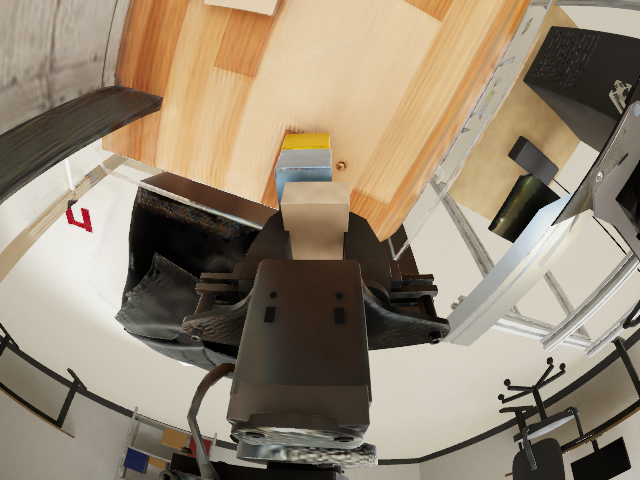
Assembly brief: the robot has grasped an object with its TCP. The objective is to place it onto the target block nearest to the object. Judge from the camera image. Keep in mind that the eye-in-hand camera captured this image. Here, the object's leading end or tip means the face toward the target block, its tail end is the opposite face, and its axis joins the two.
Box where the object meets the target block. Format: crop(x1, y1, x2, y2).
crop(210, 90, 400, 280)
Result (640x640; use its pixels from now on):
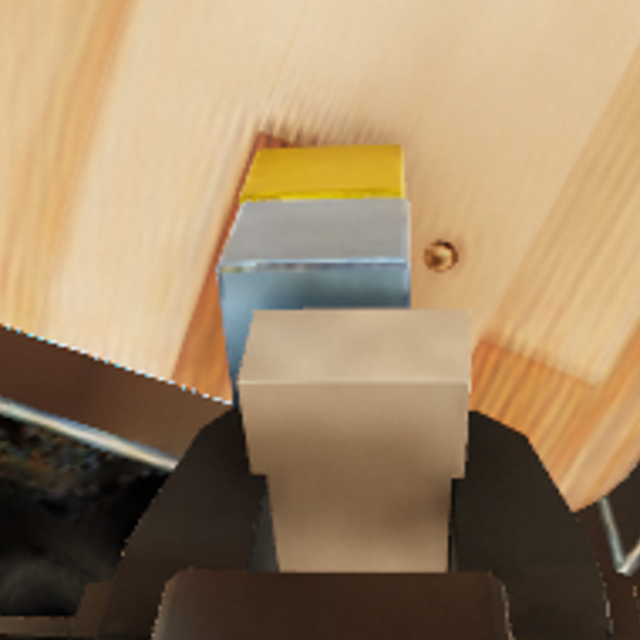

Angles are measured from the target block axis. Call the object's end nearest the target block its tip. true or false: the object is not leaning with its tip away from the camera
true

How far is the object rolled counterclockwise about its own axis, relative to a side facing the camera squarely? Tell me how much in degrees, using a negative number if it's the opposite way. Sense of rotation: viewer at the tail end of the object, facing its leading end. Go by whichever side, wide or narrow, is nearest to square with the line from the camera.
+3.2

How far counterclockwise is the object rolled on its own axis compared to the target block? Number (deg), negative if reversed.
-1.1

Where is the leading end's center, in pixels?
(367, 462)

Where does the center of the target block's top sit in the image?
(323, 434)

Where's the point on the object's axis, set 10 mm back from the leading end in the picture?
(365, 511)

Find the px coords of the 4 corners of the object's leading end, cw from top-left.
(253, 307), (471, 307), (453, 580), (290, 578)

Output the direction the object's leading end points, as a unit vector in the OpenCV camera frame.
[0.03, -0.75, 0.66]

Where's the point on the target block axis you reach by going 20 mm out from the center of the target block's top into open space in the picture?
(313, 511)

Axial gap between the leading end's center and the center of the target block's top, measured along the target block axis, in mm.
7.0 mm

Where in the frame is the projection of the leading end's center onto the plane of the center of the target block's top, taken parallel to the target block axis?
(368, 437)
